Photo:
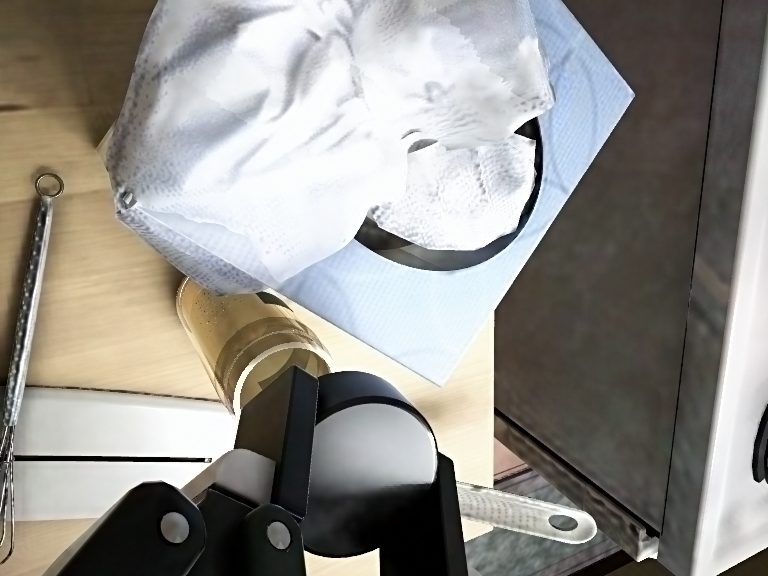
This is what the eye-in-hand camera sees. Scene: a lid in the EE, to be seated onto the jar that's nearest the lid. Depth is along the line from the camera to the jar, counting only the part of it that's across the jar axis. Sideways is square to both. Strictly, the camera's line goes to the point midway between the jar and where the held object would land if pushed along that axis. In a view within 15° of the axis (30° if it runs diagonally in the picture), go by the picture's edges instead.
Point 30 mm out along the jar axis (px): [320, 438]
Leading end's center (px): [338, 447]
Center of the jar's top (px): [288, 393]

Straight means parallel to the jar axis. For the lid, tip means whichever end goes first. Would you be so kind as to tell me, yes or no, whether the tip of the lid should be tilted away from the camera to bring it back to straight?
No

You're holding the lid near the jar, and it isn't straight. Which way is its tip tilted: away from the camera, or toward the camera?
away
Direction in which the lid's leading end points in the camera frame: [-0.39, -0.24, 0.89]
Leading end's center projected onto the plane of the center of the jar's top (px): [277, 366]

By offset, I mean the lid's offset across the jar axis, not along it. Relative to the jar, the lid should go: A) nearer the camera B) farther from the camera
B
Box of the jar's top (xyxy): [234, 342, 338, 443]

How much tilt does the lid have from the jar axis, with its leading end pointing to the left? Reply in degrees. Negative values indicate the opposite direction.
-1
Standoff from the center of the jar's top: 52.3 mm
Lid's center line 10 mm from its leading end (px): [351, 467]
